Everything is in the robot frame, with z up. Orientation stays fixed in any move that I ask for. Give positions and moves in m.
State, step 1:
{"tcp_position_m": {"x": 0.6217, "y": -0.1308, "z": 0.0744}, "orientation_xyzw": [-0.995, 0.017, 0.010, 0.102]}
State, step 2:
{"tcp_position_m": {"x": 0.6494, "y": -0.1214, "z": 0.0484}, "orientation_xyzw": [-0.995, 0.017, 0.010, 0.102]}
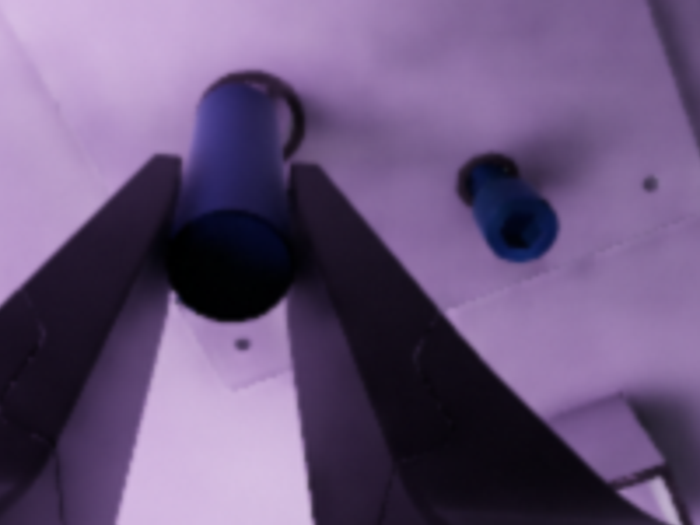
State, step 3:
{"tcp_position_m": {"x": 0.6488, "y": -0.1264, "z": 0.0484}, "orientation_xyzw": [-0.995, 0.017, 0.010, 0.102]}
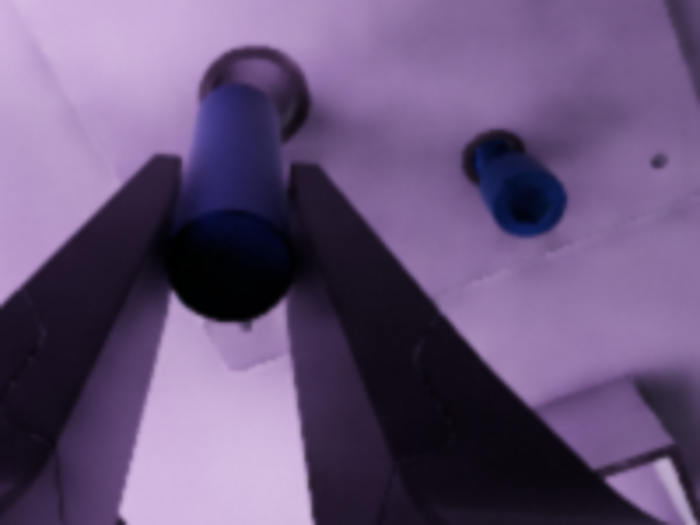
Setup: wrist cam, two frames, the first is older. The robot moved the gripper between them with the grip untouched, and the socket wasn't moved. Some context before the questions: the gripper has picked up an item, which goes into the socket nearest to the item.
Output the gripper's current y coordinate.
-0.1264 m

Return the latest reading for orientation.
[-0.995, 0.017, 0.010, 0.102]

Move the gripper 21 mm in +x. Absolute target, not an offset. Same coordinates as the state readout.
{"x": 0.6698, "y": -0.1264, "z": 0.0484}
